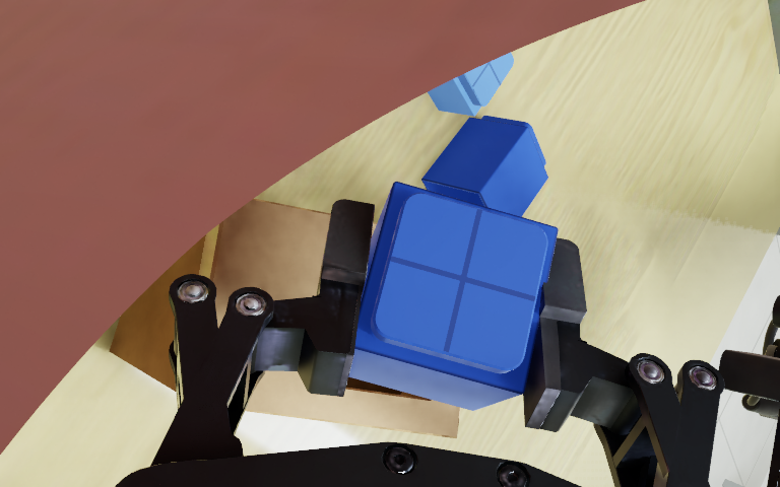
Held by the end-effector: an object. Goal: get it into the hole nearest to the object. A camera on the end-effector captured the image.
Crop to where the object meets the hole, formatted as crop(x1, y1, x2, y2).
crop(200, 87, 600, 487)
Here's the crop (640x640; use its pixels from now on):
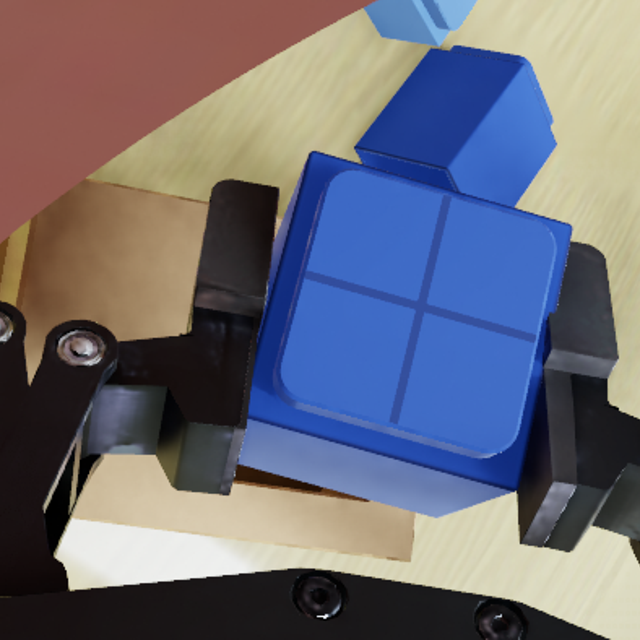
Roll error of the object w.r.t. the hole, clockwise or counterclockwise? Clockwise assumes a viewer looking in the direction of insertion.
Clockwise
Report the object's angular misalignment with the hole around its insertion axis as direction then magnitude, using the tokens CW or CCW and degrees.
CW 8
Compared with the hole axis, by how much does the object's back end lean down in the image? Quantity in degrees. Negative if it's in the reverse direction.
-9
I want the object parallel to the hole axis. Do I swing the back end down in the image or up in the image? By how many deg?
9° down
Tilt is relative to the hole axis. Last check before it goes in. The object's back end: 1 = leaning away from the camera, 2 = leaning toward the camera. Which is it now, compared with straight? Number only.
2
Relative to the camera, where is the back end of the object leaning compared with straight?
Toward the camera
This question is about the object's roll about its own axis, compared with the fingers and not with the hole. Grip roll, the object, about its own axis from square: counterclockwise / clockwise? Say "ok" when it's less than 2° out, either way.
Clockwise
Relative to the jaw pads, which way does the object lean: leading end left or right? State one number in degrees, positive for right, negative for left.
0
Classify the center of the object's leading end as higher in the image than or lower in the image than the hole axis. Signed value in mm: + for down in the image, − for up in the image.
-0.6
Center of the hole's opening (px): (287, 383)
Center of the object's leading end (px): (356, 376)
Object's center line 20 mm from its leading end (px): (382, 348)
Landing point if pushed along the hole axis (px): (287, 379)
